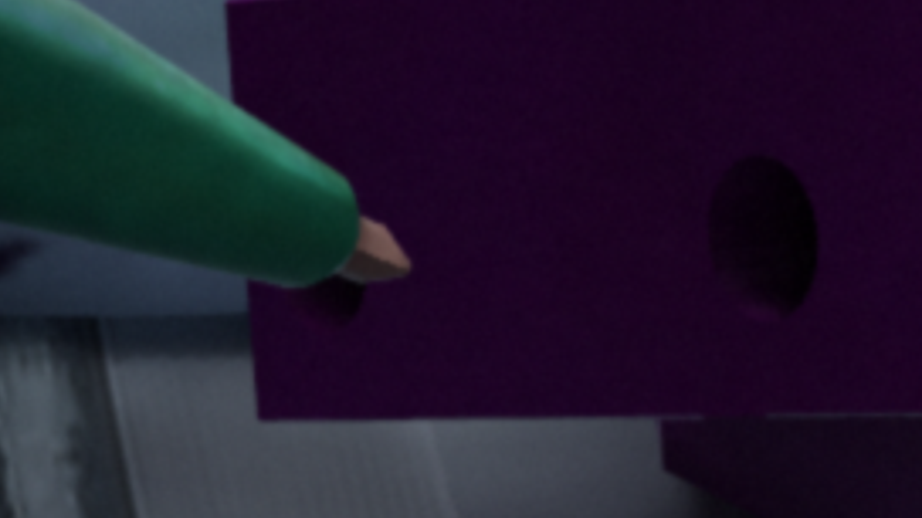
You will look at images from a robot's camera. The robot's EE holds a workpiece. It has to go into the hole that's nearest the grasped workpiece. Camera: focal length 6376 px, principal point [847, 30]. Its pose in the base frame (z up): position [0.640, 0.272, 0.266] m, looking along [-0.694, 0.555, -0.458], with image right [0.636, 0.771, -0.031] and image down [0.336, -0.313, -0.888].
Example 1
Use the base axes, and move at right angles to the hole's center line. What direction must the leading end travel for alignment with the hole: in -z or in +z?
-z
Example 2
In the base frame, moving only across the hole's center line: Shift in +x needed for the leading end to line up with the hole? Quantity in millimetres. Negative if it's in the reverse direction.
-2
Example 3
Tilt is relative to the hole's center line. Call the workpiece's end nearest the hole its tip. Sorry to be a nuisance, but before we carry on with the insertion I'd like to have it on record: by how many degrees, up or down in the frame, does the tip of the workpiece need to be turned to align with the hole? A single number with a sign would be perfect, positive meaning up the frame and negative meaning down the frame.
+20°
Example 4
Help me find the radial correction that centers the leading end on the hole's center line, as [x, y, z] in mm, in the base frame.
[-2.3, -0.5, -1.6]
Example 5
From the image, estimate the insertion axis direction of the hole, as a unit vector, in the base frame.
[0.00, 0.96, -0.27]
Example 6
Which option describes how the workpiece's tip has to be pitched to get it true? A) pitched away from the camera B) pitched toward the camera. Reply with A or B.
B
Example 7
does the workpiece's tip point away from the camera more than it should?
yes
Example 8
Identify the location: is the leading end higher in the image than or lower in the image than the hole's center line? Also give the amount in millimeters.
higher, 1 mm
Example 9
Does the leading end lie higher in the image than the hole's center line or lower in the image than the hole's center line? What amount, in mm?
higher, 1 mm
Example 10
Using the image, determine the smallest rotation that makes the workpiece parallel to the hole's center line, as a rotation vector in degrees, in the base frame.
[23, 0, -2]
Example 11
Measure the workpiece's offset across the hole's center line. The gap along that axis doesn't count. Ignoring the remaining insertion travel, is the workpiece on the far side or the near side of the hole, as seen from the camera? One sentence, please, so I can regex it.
It is on the near side.
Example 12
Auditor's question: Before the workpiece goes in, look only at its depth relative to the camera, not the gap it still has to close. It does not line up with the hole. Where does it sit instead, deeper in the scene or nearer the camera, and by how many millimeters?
Nearer the camera, 3 mm
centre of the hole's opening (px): [762, 238]
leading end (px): [404, 268]
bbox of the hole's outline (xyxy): [707, 154, 818, 322]
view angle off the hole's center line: 50°
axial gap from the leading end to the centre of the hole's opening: 33 mm
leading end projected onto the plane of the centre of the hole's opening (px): [788, 227]
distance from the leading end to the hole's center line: 3 mm
